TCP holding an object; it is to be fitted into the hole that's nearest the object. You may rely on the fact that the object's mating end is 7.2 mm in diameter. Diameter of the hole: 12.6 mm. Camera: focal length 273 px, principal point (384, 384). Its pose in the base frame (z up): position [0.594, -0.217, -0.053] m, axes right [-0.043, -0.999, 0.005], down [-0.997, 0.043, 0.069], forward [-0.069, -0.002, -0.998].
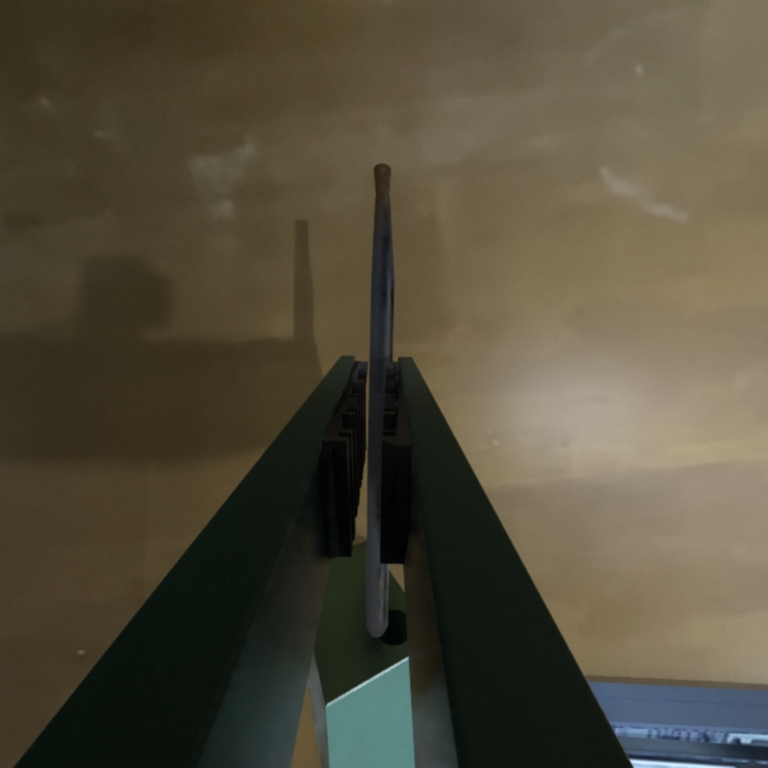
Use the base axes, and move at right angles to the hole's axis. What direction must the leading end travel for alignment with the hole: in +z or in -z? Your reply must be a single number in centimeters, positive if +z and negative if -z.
-0.26
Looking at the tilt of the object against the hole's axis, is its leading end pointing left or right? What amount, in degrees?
left, 3.2 degrees
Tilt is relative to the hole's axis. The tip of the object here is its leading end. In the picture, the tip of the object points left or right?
left
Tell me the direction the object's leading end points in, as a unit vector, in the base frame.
[-1.00, 0.06, -0.01]
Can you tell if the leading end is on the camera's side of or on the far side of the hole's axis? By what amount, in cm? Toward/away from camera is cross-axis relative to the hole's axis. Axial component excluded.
camera's side, 0.24 cm
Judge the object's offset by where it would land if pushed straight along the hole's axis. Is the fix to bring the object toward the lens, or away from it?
Away from the lens, 2.4 mm.
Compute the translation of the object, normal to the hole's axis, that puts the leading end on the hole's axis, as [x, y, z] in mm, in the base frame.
[0.0, -5.7, -2.6]
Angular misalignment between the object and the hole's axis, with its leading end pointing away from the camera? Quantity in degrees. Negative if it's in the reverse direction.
0.4
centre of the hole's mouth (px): (393, 626)
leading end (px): (376, 629)
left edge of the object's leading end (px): (366, 629)
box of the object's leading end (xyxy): [366, 620, 386, 639]
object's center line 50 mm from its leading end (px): (378, 480)
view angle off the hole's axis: 44.4 degrees
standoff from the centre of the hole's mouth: 0.18 cm
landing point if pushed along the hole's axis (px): (376, 634)
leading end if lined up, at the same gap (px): (393, 621)
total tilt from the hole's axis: 3.3 degrees
